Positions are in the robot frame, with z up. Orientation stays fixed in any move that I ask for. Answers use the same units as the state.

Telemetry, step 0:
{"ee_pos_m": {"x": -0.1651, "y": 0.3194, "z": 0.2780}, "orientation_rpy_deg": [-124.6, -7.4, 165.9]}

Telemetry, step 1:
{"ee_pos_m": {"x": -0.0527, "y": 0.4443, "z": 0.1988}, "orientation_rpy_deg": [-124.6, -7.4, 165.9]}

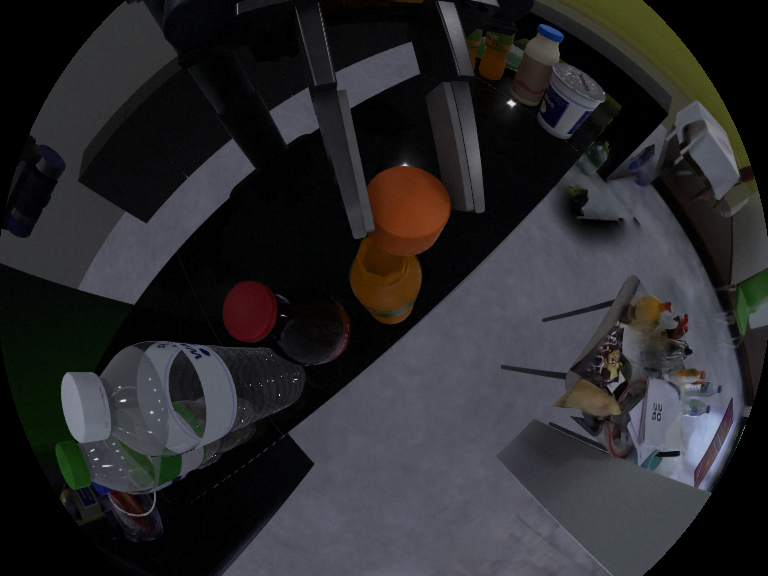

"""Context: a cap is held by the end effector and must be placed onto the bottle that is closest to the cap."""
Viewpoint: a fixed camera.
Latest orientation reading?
[-124.6, -7.4, 165.9]
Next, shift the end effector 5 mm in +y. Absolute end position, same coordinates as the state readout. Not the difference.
{"x": -0.0527, "y": 0.4493, "z": 0.1988}
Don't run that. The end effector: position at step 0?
{"x": -0.1651, "y": 0.3194, "z": 0.2780}
